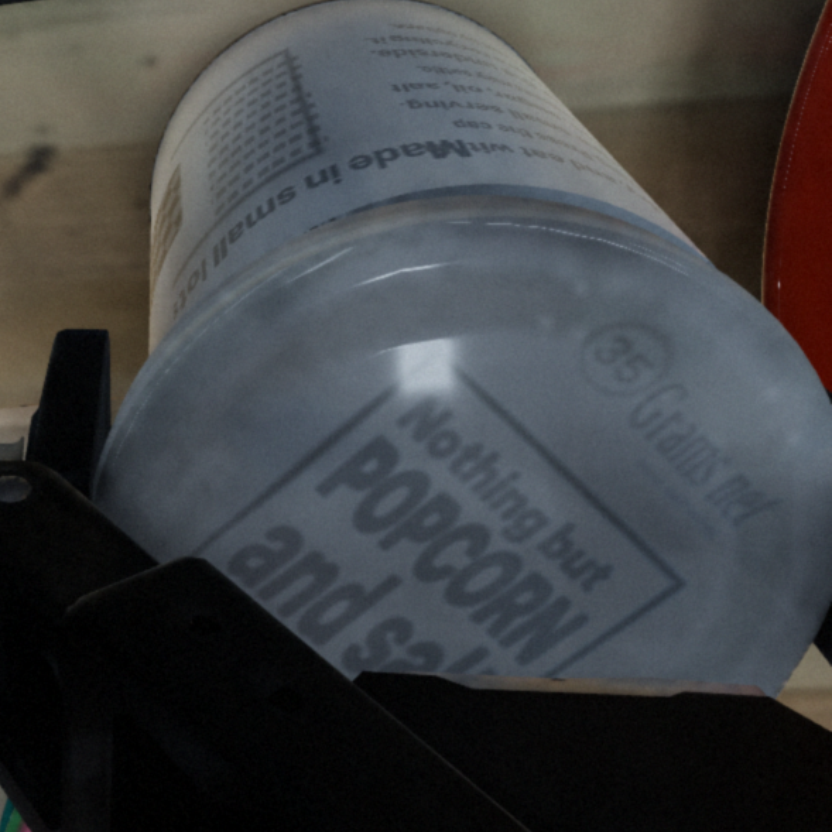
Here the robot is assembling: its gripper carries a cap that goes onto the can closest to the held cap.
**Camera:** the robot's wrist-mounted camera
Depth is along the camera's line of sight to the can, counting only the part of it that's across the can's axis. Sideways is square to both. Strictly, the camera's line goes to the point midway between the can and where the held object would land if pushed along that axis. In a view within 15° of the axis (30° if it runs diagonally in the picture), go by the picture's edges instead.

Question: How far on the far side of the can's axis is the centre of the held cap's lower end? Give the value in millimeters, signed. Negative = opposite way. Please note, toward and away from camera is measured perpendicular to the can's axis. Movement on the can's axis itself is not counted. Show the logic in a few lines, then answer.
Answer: Leading end at [445, 523], can at [459, 477]
Gap along the axis ≈ 11.3 mm
Pushed straight on, it lands at [426, 464]
Its miss has a component of 22.3 px to the near side
Scale that way ≈ 7.13 px/mm
Offset = 22.3 / 7.13 = 3.1 mm
Answer: -3.1
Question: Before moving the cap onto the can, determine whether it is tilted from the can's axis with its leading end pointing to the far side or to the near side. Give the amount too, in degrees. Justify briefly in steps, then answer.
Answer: If it were straight, the cap would be seen about 38° from end-on
It's seen about 37° from end-on
Its back end leans 38 - 37 = 1° to the near side, so its leading end points to the far side
Answer: far side, 1 degree
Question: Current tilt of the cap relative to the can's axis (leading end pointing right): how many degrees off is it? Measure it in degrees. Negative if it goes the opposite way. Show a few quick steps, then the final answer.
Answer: Leading end at [445, 523]
10 mm back along its center line: [466, 582]
If it were straight, that would be at [465, 583]
The difference has a component of 1.5 px right
At about 9.99 px/mm, that's 1.5 / 9.99 = 0.2 mm
Its back end leans asin(0.2 / 10) = 1° that way, so its leading end points left
Answer: -1
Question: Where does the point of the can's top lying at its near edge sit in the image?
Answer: [367, 201]
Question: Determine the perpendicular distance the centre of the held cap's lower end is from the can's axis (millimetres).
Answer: 4.4 mm
